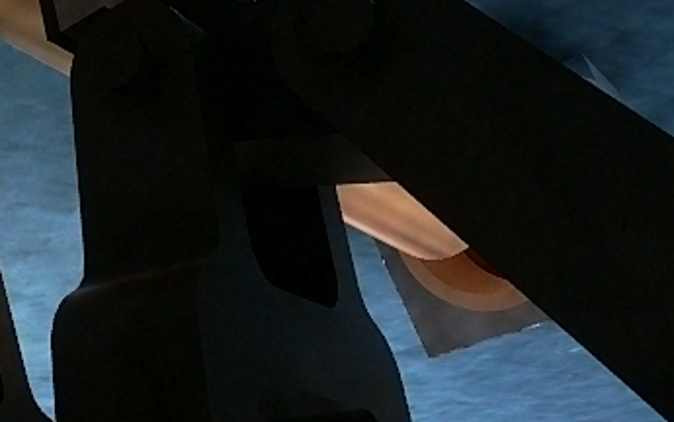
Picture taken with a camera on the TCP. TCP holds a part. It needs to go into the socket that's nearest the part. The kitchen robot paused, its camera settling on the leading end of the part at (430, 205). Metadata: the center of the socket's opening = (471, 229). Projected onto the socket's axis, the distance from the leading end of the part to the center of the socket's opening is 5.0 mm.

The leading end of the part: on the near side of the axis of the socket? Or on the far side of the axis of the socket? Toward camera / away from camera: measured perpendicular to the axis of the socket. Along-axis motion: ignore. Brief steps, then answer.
Leading end at (430, 205), socket at (471, 229)
Gap along the axis ≈ 5.0 mm
Pushed straight in, it lands at (438, 204)
Its miss has a component of 25.6 px to the far side
Scale that way ≈ 4.76 px/mm
Offset = 25.6 / 4.76 = 5.4 mm
So: Far side

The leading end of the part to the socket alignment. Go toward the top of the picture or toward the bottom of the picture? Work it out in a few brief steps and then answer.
Leading end at (430, 205), socket at (471, 229)
Gap along the axis ≈ 5.0 mm
Pushed straight in, it lands at (438, 204)
Its miss has a component of 29.4 px toward the top of the picture
Scale that way ≈ 4.88 px/mm
Offset = 29.4 / 4.88 = 6.0 mm
So: Down

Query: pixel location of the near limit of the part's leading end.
(487, 197)

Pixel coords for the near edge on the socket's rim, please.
(538, 219)

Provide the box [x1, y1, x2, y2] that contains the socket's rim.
[407, 165, 541, 294]

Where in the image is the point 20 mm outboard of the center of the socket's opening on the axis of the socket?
(440, 234)
